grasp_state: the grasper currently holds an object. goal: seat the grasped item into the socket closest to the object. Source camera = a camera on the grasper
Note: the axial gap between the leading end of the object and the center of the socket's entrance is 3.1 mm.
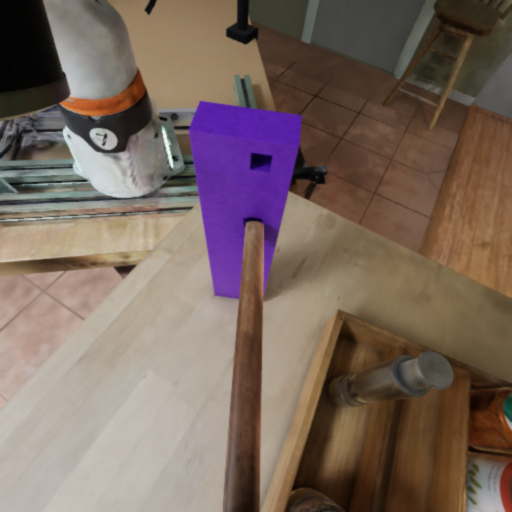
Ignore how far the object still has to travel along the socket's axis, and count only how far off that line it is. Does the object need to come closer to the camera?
No.

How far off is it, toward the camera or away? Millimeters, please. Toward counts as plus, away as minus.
+3 mm

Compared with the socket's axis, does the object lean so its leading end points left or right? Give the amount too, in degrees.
Left, 5°

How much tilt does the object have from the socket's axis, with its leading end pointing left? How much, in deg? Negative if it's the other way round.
+5
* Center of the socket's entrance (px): (254, 224)
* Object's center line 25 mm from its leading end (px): (252, 256)
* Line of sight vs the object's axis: 53°
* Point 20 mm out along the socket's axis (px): (250, 247)
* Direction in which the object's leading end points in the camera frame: [0.04, -0.86, 0.51]
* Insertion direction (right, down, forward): [0.13, -0.85, 0.51]
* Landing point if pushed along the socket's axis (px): (254, 222)
